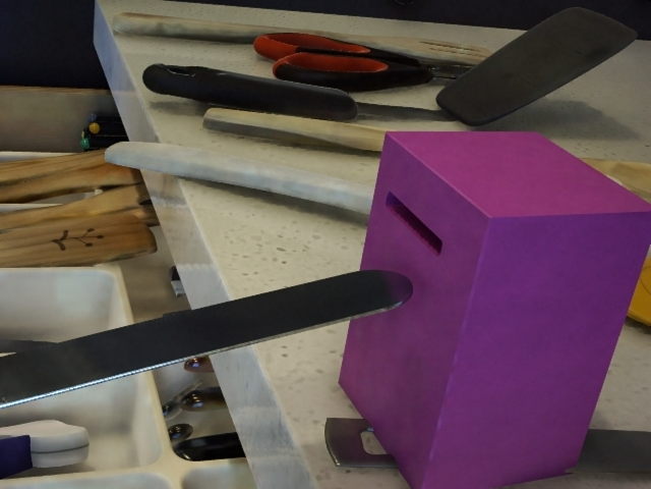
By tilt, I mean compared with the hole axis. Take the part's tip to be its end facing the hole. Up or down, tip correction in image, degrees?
Down 9.7°
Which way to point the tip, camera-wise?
Away from the camera.
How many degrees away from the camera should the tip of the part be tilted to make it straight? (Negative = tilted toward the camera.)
11.4°
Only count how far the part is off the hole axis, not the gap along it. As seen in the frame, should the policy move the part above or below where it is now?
Above
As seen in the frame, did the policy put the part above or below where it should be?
Below
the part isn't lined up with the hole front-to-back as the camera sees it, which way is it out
forward, toward the camera
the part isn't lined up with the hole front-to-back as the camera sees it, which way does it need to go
back, away from the camera
